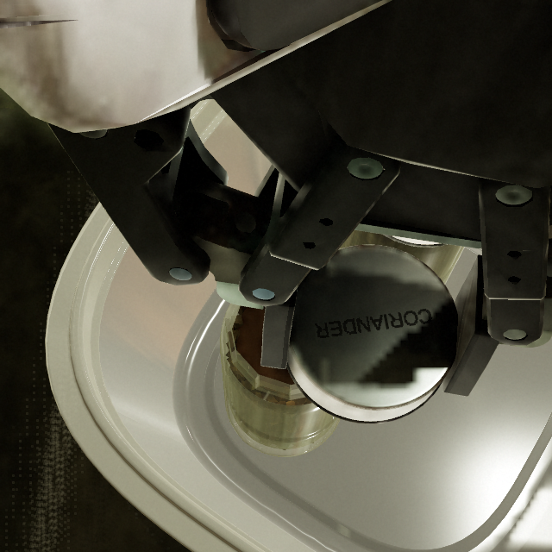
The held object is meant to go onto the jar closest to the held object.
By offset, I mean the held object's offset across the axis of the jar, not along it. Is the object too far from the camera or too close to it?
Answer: Too close to the camera, by 2.7 mm.
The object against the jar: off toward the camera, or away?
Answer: toward the camera
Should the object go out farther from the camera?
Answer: Yes
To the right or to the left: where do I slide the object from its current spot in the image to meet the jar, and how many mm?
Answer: To the left, 19.7 mm
